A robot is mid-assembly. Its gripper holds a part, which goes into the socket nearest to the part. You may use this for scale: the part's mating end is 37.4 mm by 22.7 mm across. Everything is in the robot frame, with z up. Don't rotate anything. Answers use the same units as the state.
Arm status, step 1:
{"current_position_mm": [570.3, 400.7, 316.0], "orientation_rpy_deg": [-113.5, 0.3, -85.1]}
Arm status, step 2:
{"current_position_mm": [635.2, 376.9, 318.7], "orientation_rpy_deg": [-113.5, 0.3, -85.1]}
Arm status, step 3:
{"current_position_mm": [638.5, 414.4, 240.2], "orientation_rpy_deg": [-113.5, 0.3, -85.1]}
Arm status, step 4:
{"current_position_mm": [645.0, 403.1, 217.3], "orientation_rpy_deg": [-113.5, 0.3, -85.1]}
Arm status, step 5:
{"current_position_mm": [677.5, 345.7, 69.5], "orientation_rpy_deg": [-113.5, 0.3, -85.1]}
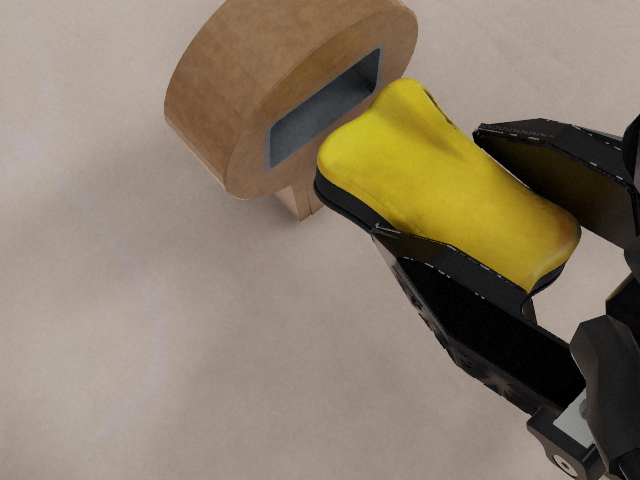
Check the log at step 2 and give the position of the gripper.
[635.2, 376.9, 318.7]
